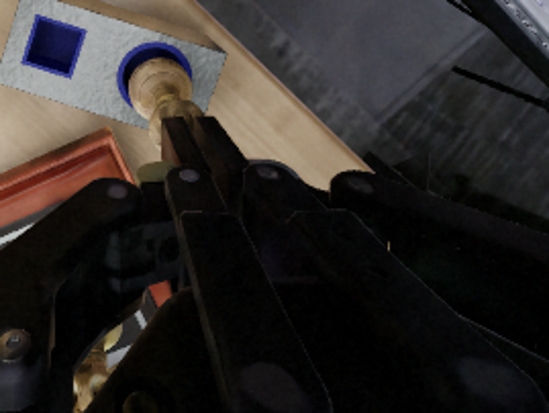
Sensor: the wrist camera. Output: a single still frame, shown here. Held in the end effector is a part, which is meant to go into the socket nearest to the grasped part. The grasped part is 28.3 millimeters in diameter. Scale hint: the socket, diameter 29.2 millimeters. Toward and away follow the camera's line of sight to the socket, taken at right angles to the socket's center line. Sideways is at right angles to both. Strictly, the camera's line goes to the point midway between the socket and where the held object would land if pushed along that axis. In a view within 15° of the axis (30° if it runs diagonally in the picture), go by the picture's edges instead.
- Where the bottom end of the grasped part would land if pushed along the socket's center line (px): [158, 85]
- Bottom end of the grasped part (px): [158, 86]
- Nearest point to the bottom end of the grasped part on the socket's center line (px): [154, 79]
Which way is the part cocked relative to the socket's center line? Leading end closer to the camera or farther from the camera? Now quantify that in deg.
Closer, 1 degree
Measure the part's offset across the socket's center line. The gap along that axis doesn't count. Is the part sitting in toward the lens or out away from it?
out
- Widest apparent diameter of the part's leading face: 62 px
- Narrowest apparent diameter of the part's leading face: 58 px
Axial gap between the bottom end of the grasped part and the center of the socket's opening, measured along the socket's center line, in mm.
Can't tell exactly from this far: roughly 0 to 21 mm. A closer look would help.
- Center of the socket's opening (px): [154, 78]
